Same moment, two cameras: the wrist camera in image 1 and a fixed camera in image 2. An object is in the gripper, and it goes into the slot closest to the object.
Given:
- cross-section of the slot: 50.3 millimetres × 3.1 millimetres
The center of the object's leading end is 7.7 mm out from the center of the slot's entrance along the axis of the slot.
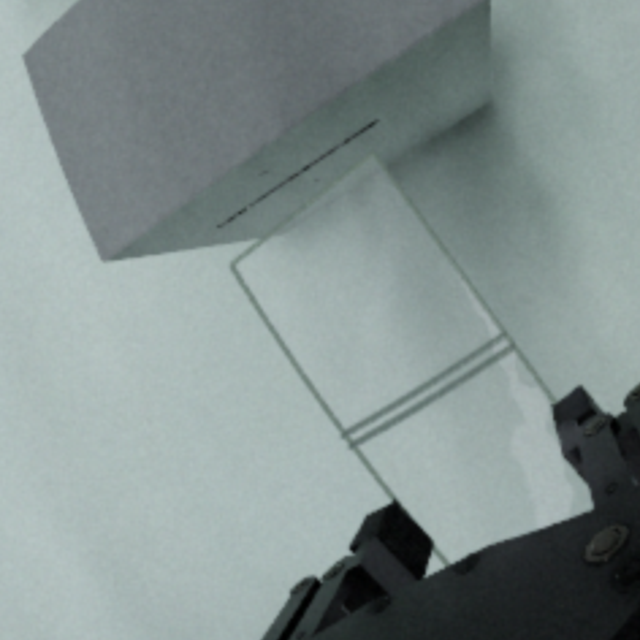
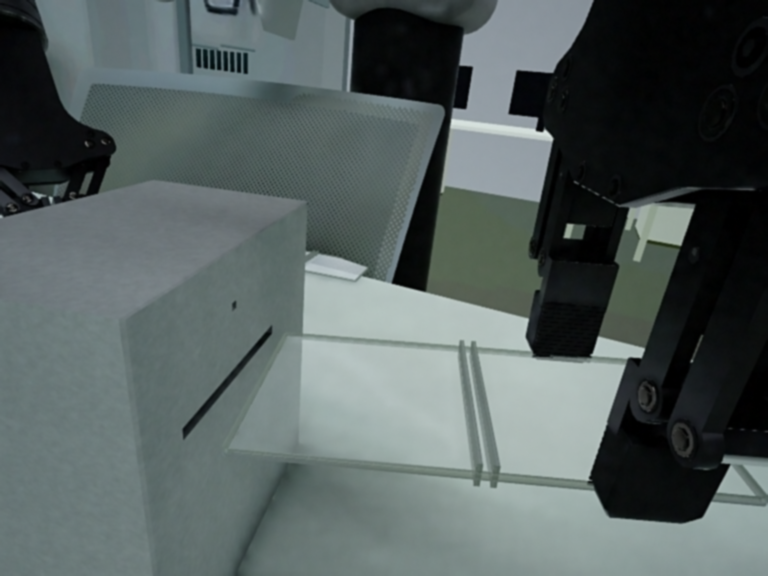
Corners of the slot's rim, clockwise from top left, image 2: [272, 324], [272, 333], [183, 440], [182, 428]
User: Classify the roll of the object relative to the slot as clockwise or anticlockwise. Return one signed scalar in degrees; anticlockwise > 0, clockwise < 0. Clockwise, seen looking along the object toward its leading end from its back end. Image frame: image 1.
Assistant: 2
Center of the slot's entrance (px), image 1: [294, 176]
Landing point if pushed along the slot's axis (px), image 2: [229, 377]
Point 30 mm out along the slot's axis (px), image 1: [356, 281]
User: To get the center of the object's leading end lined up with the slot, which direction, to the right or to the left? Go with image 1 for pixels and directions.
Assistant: Right
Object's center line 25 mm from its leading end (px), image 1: [354, 294]
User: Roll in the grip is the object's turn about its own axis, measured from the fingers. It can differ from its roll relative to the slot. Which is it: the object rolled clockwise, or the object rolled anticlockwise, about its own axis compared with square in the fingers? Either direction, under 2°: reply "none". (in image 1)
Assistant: none
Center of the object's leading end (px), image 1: [297, 210]
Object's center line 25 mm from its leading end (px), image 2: [356, 390]
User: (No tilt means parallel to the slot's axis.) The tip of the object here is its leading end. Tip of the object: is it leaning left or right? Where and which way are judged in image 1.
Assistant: Left.
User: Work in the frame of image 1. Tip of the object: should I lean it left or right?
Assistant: Right.
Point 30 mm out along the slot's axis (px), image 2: [347, 391]
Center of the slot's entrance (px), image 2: [236, 371]
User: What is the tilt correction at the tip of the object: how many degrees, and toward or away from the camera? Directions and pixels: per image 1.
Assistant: 4° toward the camera
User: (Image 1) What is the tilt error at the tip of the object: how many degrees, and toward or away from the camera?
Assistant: 4° away from the camera
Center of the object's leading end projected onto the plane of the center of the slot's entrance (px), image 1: [282, 184]
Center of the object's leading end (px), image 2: [258, 382]
